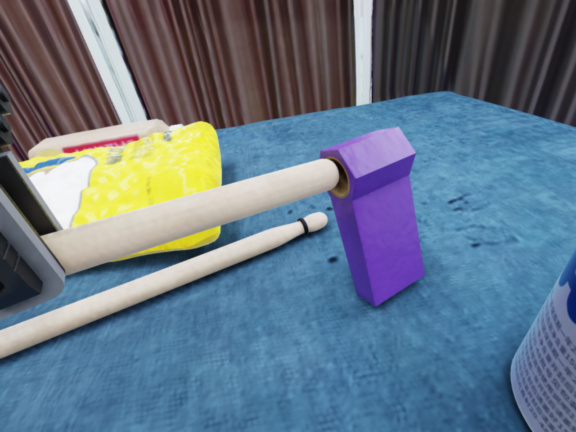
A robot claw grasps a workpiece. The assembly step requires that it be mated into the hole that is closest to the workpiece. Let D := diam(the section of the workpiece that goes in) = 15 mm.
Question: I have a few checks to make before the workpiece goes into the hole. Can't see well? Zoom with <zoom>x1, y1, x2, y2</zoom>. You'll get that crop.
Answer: <zoom>240, 100, 390, 250</zoom>
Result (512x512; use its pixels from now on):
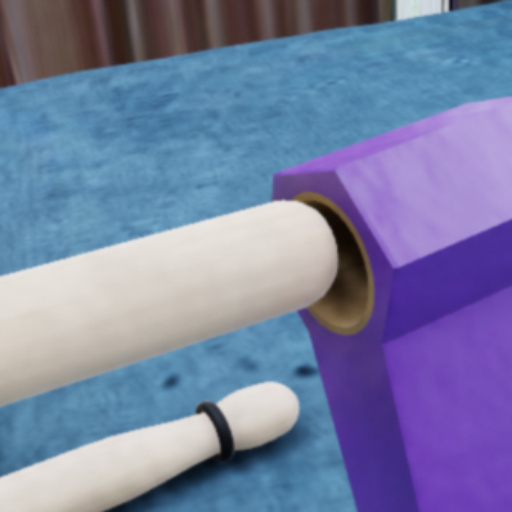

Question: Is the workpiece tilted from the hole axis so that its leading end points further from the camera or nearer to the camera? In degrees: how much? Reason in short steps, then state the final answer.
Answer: Leading end at (319, 246)
30 mm back along its center line: (129, 302)
If it were straight, that would be at (131, 322)
The difference has a component of 3.9 px nearer to the camera
At about 2.79 px/mm, that's 3.9 / 2.79 = 1.4 mm
Its rear end leans asin(1.4 / 30) = 3° that way, so its leading end points further from the camera
=> 3° further

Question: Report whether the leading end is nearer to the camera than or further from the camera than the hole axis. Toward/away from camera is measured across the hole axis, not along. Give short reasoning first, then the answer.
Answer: Leading end at (319, 246), hole at (325, 264)
Gap along the axis ≈ 1.7 mm
Pushed straight in, it lands at (329, 242)
Its miss has a component of 12.1 px nearer to the camera
Scale that way ≈ 3.86 px/mm
Offset = 12.1 / 3.86 = 3.1 mm
=> nearer

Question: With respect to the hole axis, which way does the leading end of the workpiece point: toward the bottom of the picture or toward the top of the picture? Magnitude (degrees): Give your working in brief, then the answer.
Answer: Leading end at (319, 246)
30 mm back along its center line: (129, 302)
If it were straight, that would be at (131, 322)
The difference has a component of 18.7 px toward the top of the picture
At about 7.87 px/mm, that's 18.7 / 7.87 = 2.4 mm
Its rear end leans asin(2.4 / 30) = 5° that way, so its leading end points toward the bottom of the picture
=> 5° down
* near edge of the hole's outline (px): (360, 251)
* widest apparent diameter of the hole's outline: 133 px
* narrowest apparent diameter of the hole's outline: 71 px
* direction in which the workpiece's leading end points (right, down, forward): [0.87, -0.30, 0.40]
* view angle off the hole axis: 58°
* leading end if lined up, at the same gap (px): (315, 268)
